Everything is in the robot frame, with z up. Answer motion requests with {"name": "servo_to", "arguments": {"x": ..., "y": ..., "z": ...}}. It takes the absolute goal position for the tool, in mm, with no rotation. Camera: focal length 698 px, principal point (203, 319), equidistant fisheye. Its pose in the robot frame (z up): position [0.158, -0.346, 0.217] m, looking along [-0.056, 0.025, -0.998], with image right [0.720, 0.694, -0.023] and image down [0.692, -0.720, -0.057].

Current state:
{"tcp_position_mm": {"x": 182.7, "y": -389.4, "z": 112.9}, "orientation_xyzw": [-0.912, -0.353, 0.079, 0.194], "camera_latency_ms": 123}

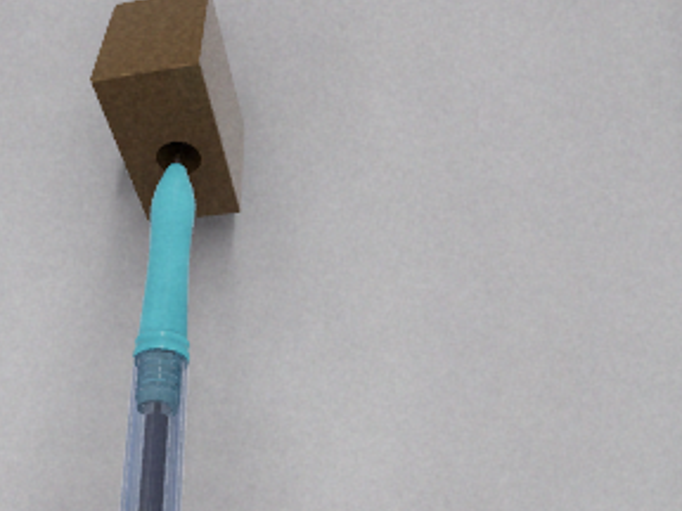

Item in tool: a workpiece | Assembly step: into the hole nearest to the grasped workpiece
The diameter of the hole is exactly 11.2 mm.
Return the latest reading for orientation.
[-0.912, -0.353, 0.079, 0.194]

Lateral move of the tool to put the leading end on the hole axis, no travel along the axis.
{"name": "servo_to", "arguments": {"x": 185.4, "y": -393.8, "z": 104.7}}
